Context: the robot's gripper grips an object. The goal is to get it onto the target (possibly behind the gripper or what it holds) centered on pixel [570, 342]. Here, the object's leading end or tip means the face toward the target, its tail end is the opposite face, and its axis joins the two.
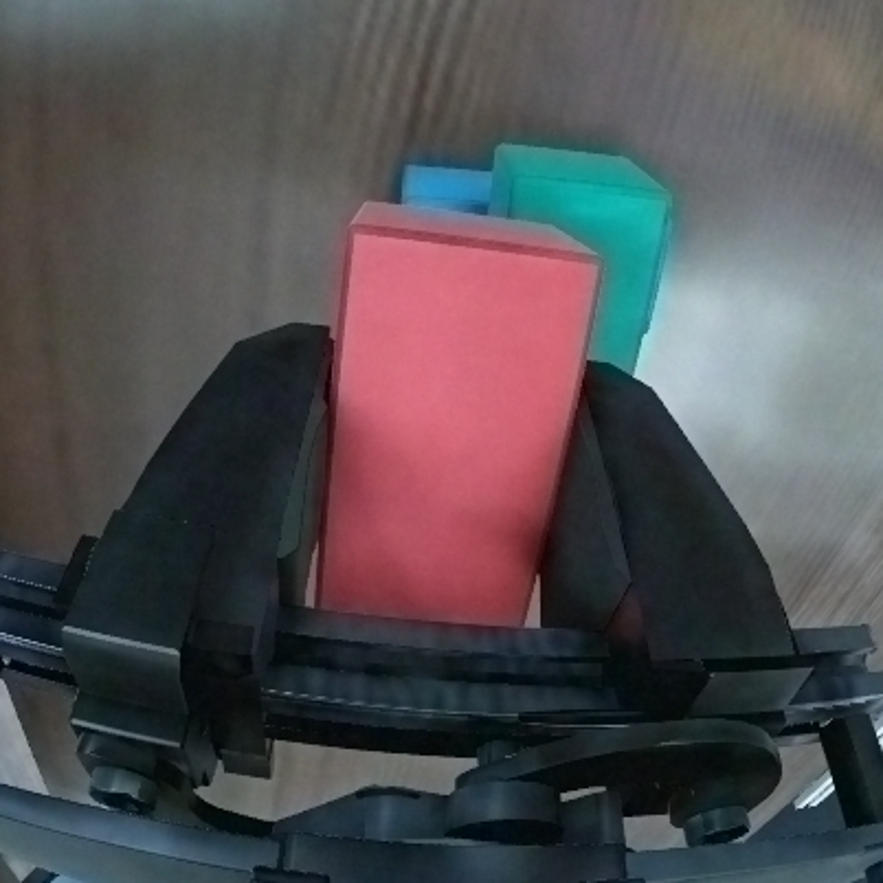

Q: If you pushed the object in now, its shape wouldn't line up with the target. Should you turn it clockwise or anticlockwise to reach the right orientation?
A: Turn it anticlockwise.

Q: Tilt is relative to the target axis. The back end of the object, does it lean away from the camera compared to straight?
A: No

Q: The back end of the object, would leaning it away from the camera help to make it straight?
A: Yes

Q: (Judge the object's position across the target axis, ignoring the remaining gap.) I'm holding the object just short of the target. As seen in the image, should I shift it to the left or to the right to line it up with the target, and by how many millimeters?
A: To the right, 25.1 mm

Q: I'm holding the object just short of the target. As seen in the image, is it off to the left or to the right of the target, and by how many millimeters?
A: To the left, 25.1 mm

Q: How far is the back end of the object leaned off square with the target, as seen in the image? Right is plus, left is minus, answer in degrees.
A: 3°
